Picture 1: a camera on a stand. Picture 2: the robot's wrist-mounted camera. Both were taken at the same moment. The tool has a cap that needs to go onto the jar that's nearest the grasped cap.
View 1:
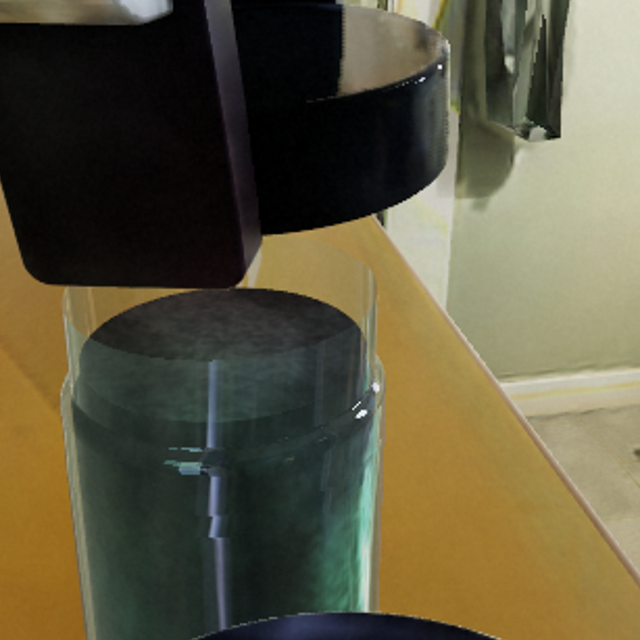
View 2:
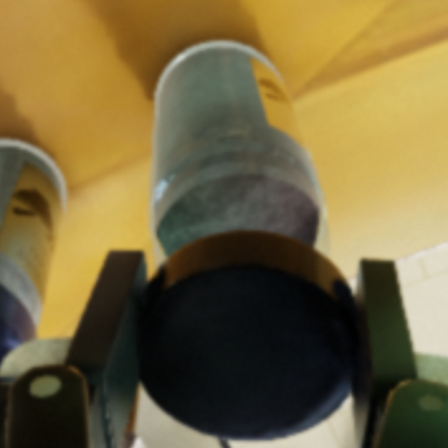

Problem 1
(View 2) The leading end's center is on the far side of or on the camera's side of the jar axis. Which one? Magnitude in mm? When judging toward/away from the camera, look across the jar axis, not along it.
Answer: far side, 5 mm
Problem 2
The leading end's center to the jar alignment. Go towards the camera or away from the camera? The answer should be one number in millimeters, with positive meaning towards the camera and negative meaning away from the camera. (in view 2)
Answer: 5
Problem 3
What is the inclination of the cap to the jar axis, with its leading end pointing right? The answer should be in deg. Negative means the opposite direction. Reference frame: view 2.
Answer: 6.7
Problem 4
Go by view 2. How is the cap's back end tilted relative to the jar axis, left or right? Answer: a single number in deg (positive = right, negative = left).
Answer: -6.7
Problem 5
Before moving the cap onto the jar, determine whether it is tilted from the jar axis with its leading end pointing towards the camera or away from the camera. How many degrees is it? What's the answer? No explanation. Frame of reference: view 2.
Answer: away, 2.5°
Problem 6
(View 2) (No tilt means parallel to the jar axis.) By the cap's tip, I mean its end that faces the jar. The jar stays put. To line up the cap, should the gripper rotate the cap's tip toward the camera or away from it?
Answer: Rotate the tip 2.5° toward the camera.
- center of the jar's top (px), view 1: [226, 344]
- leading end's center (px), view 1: [262, 152]
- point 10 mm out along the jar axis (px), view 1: [223, 274]
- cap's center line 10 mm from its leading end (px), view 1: [255, 70]
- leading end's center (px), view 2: [249, 322]
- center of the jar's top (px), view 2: [239, 231]
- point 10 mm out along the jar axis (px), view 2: [243, 256]
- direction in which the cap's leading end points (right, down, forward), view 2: [0.10, -0.63, 0.77]
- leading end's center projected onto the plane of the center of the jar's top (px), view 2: [239, 251]
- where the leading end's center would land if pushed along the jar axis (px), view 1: [265, 348]
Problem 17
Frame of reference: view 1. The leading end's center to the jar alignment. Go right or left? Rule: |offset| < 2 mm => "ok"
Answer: left
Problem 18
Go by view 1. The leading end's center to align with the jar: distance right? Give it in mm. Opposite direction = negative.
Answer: -5
